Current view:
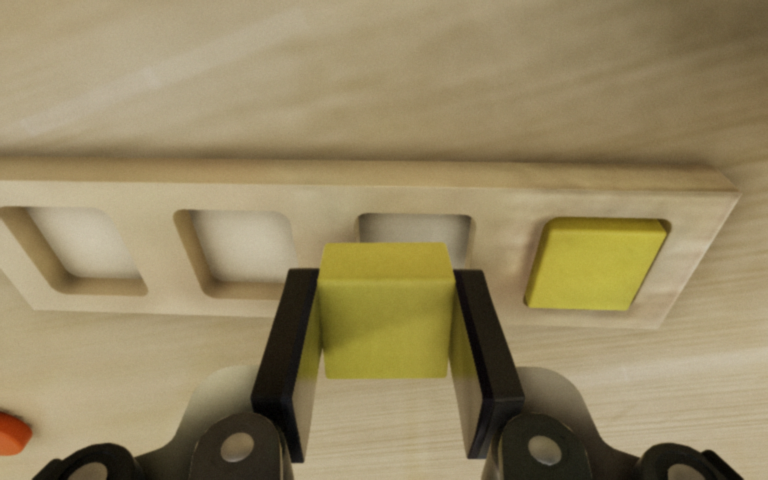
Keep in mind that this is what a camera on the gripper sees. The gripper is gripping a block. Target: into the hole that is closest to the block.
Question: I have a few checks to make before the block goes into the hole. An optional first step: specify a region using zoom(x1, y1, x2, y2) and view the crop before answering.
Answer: zoom(260, 100, 560, 400)
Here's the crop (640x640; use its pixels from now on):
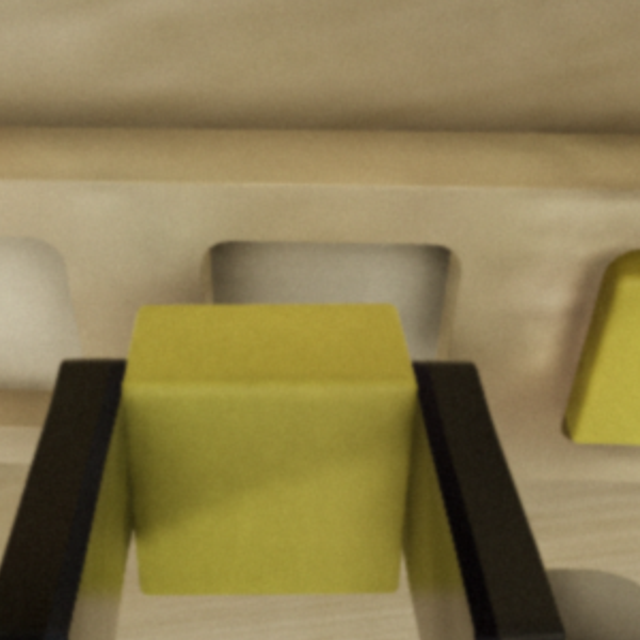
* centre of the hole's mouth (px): (326, 348)
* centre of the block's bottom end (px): (267, 405)
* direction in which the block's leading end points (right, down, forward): [-0.01, -0.49, 0.87]
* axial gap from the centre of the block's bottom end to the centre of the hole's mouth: 13.5 mm
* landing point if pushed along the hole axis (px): (272, 333)
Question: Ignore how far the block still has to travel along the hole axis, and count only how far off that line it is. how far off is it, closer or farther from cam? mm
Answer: closer, 2.4 mm
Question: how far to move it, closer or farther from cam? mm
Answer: farther, 2.4 mm
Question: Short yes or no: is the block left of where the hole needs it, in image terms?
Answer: Yes
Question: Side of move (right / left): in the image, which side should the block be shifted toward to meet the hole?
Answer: Right
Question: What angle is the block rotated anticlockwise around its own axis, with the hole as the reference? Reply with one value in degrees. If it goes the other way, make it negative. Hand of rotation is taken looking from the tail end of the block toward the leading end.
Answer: -1
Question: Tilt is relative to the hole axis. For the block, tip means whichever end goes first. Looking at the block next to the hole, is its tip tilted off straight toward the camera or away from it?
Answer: Its tip is tilted off away from the camera.
